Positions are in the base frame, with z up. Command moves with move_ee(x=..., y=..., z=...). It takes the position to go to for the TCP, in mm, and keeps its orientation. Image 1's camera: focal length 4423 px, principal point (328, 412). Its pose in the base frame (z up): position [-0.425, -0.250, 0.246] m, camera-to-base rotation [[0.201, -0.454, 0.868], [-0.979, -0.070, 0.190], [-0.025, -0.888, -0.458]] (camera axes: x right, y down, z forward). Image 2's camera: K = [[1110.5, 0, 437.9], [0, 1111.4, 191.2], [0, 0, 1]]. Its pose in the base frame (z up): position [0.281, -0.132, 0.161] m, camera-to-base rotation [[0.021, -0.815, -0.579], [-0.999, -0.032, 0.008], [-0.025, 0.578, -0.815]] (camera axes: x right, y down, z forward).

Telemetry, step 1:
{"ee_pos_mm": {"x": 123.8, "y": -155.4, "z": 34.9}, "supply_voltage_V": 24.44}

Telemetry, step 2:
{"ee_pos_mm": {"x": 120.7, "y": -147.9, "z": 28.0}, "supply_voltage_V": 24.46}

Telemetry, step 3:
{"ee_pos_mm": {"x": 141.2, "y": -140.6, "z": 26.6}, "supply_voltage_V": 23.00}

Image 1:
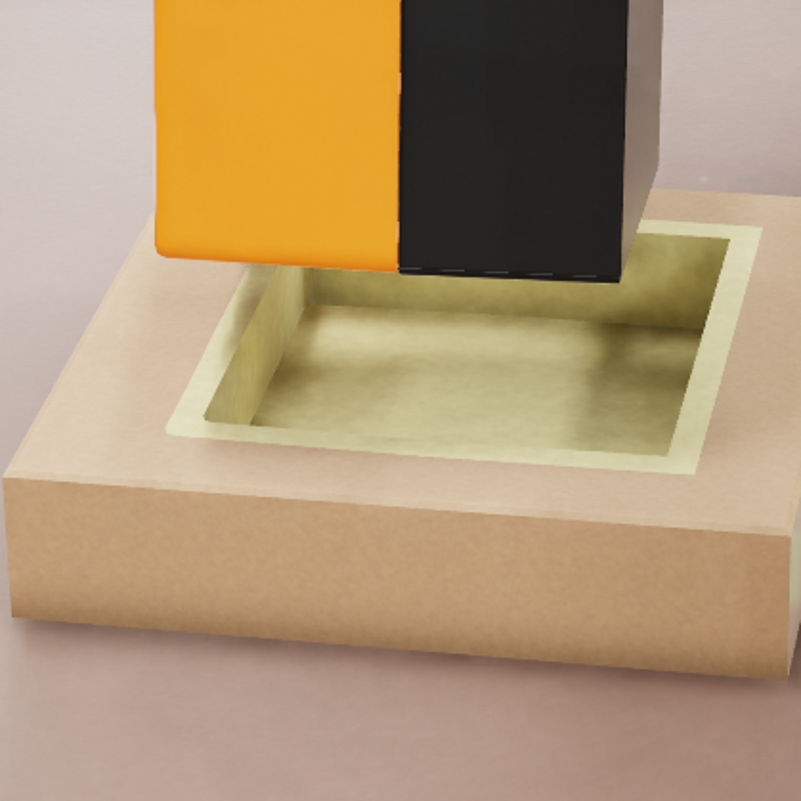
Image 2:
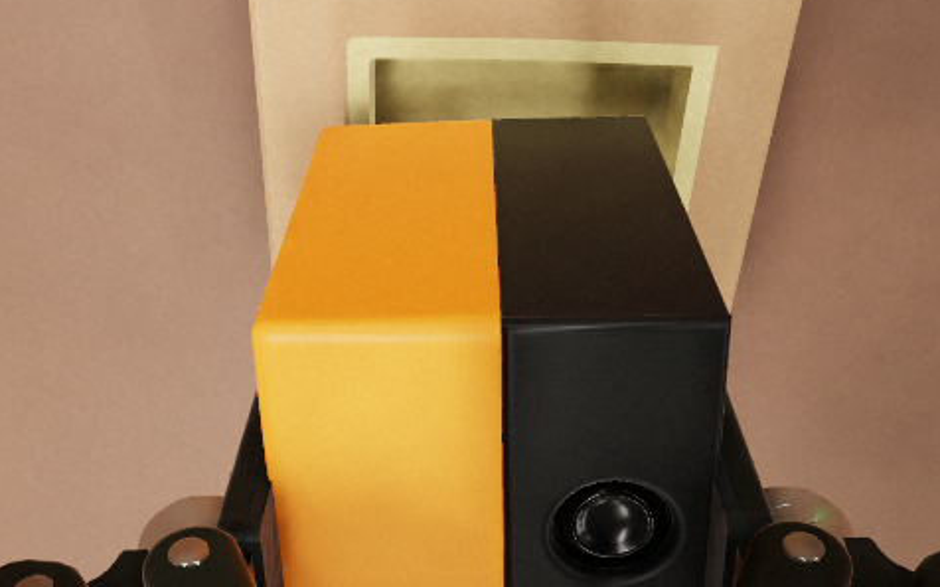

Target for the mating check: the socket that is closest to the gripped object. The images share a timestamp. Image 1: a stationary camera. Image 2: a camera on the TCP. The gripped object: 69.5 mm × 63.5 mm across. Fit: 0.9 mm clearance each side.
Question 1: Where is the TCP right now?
{"x": 141.2, "y": -140.6, "z": 26.6}

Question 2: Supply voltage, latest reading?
23.00 V
